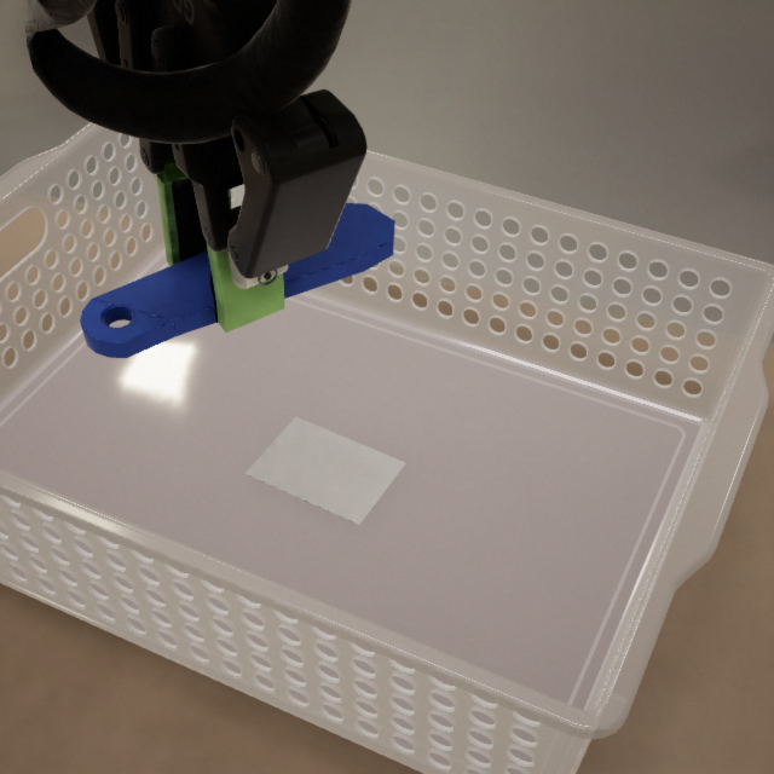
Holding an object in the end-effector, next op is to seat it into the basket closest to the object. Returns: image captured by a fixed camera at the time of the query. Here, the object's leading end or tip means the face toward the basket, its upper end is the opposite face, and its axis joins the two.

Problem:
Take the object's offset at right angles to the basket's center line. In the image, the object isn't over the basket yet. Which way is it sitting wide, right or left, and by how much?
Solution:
Left, 20 mm
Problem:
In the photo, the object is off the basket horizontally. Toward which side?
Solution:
The left side
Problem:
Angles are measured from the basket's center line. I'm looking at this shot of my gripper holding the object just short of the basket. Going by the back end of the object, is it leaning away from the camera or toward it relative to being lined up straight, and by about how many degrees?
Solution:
Toward the camera, 5°
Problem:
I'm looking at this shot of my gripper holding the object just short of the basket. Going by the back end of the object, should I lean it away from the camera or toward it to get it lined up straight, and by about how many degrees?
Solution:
Away from the camera, 5°
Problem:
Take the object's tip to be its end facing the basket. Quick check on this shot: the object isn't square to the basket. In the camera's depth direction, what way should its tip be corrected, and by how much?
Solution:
Toward the camera, 5°
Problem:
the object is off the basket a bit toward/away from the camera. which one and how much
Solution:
away, 8 mm
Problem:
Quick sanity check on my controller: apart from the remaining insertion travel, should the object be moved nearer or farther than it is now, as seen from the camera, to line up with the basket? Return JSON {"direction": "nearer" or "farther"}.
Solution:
{"direction": "nearer"}
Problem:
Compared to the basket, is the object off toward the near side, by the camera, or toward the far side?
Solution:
Toward the far side, 8 mm.
